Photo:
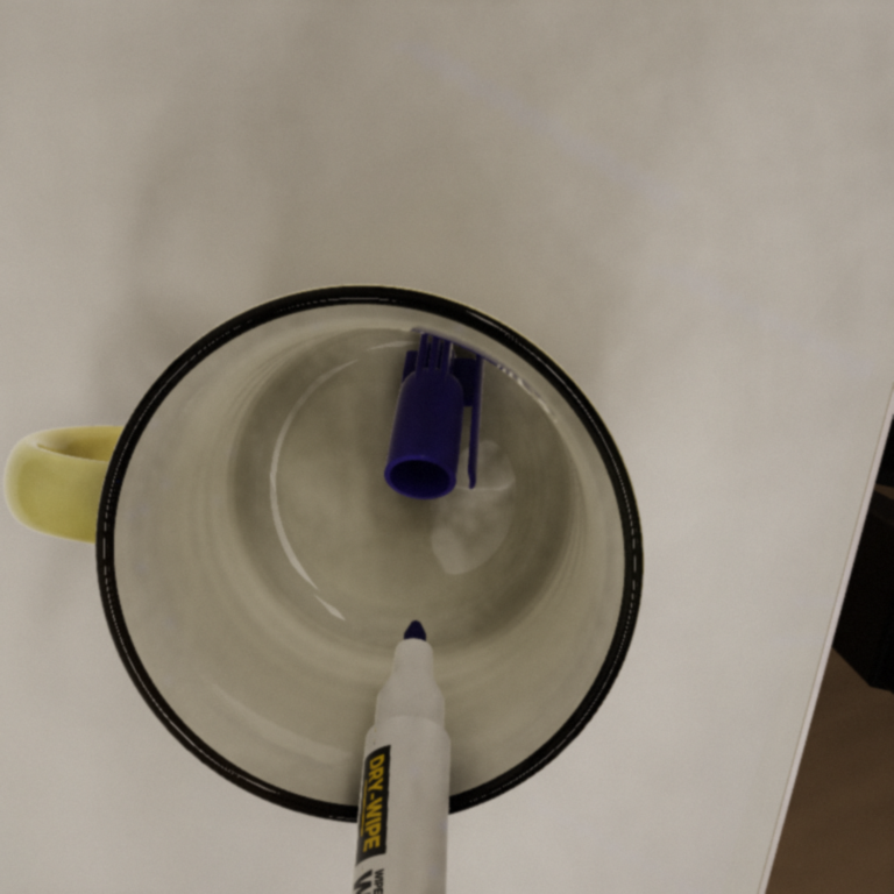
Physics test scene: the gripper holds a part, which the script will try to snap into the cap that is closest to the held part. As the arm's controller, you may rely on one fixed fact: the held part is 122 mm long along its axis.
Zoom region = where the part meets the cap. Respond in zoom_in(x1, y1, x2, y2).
zoom_in(220, 320, 680, 780)
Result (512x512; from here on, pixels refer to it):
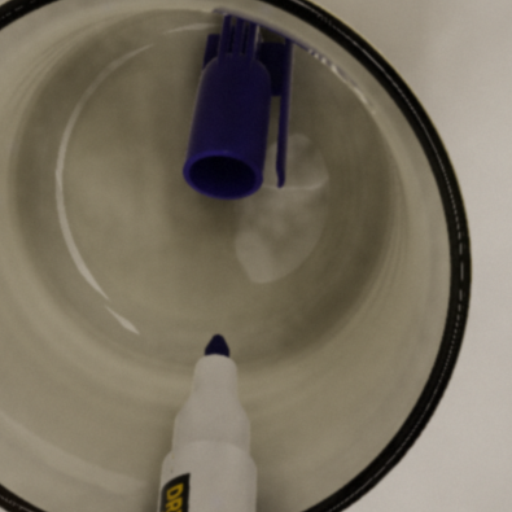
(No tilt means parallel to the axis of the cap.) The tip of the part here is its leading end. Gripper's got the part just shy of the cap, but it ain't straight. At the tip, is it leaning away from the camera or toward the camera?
Away
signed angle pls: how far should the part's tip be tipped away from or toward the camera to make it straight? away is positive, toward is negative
-14°
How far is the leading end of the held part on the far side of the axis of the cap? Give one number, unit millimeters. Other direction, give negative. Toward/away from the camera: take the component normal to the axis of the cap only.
3.1
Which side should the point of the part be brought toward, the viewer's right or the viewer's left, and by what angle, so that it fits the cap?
The viewer's right, 3°
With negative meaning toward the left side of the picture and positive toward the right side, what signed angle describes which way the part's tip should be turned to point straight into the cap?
+3°
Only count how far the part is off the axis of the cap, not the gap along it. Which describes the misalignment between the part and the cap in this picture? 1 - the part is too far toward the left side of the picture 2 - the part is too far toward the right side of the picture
2
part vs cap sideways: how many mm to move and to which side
3.2 mm, left
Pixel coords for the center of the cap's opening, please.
(222, 176)
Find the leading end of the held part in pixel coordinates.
(218, 336)
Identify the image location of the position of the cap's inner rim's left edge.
(188, 172)
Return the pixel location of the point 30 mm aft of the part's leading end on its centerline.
(208, 478)
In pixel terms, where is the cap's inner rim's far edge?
(220, 196)
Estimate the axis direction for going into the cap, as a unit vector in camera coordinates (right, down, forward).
[0.10, -0.78, 0.62]
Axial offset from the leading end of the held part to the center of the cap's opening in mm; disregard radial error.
32.9 mm
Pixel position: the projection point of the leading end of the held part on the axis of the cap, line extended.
(201, 325)
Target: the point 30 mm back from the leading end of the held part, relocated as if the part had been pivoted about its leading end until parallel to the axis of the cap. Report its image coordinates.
(196, 499)
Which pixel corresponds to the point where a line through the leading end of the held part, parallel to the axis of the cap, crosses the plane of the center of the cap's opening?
(237, 188)
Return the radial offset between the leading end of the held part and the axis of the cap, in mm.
4.5 mm
